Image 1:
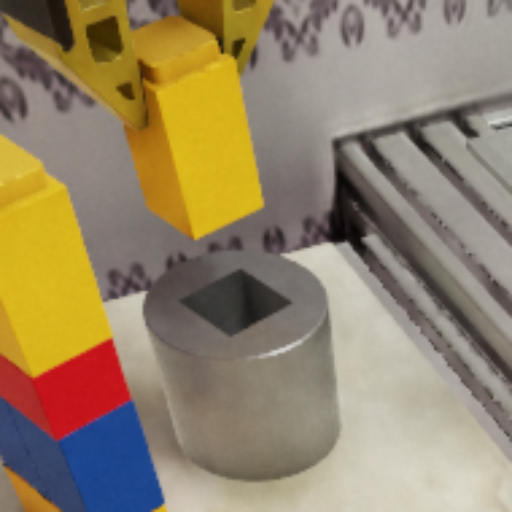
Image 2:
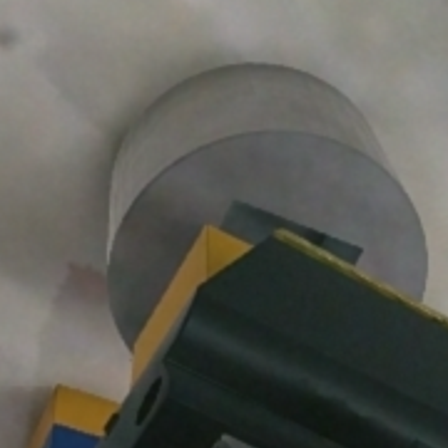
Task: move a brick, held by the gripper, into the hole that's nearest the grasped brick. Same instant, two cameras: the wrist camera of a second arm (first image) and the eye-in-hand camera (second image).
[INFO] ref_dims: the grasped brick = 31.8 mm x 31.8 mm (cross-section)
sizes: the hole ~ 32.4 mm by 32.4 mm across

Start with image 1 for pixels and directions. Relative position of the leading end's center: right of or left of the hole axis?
Left
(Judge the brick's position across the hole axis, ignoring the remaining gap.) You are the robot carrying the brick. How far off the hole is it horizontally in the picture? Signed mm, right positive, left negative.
-4 mm
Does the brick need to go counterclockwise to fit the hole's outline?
Yes
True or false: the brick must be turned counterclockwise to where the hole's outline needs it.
True
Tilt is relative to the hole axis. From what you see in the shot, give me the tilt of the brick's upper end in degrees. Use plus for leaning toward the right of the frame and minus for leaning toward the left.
-3.1°
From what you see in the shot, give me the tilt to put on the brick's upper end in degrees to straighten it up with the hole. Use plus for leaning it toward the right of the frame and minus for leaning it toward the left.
3.1°
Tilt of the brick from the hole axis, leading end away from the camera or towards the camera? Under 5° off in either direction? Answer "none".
none
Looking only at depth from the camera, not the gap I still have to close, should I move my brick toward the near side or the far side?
Toward the near side.
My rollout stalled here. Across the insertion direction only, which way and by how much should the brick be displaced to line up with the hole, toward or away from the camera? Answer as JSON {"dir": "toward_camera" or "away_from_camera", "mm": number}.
{"dir": "toward_camera", "mm": 10}
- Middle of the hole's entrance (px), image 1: (235, 301)
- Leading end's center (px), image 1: (205, 207)
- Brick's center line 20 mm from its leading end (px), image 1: (187, 134)
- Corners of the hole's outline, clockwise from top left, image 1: (177, 300), (240, 268), (293, 302), (230, 337)
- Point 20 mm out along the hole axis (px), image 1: (223, 239)
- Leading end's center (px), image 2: (238, 318)
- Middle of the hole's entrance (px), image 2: (269, 283)
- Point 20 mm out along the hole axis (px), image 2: (279, 329)
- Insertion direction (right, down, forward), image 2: [-0.08, -0.52, 0.85]
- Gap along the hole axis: 25 mm
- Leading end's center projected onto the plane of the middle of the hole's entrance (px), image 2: (229, 261)
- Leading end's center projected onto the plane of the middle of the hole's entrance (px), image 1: (221, 288)
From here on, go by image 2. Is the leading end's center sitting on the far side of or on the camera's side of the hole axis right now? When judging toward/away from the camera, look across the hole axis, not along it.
Camera's side
